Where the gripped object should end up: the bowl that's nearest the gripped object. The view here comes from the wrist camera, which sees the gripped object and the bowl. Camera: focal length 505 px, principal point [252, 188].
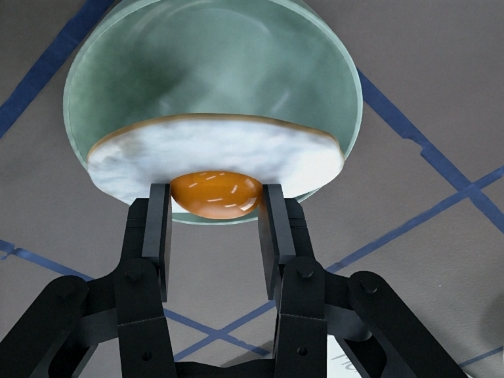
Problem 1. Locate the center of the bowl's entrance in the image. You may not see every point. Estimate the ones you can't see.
[216, 130]
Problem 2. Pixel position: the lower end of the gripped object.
[218, 166]
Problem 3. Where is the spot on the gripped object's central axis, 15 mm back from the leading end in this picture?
[218, 205]
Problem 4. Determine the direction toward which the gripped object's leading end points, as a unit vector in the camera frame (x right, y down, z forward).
[-0.04, -0.95, 0.31]
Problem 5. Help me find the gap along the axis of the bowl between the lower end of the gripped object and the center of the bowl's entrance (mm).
22.9 mm
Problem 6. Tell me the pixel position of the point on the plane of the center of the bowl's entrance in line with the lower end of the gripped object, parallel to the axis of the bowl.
[216, 128]
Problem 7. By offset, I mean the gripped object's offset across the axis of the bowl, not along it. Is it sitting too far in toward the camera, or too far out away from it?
Too far in toward the camera
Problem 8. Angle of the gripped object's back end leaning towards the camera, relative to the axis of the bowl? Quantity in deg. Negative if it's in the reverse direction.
-27
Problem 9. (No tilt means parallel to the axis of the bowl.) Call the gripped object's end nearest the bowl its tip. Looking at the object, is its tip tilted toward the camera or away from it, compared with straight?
toward
